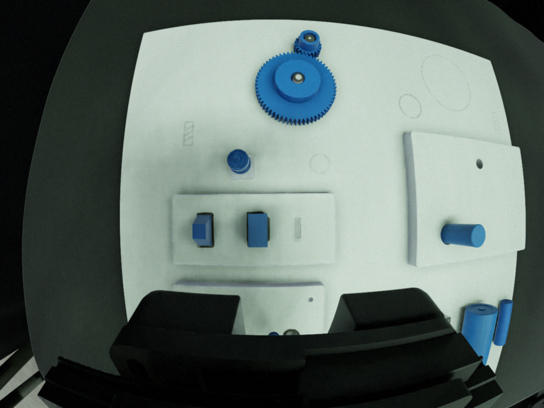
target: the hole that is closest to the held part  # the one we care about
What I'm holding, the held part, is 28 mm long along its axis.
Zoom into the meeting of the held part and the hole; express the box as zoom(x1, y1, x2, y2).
zoom(220, 290, 320, 390)
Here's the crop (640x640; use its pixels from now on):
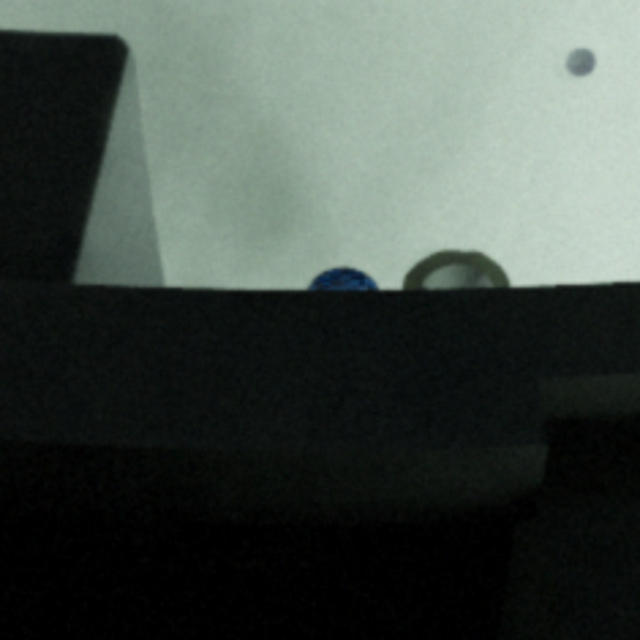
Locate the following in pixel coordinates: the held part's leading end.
[342, 302]
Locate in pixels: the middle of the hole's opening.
[456, 297]
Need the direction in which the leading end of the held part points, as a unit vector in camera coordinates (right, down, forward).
[-0.01, 0.26, 0.97]
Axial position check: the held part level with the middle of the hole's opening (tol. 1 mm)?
no
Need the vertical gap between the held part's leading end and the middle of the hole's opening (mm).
14 mm
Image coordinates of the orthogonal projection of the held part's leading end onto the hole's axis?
[466, 350]
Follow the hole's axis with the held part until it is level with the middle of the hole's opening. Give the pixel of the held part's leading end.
[340, 251]
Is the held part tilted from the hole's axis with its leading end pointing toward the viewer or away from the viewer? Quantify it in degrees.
away, 12 degrees
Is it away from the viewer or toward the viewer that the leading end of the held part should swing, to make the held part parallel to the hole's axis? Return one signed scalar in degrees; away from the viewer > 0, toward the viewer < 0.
-12
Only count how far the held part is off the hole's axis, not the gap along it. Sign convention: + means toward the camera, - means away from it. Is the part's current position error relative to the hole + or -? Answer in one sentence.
The error is +.
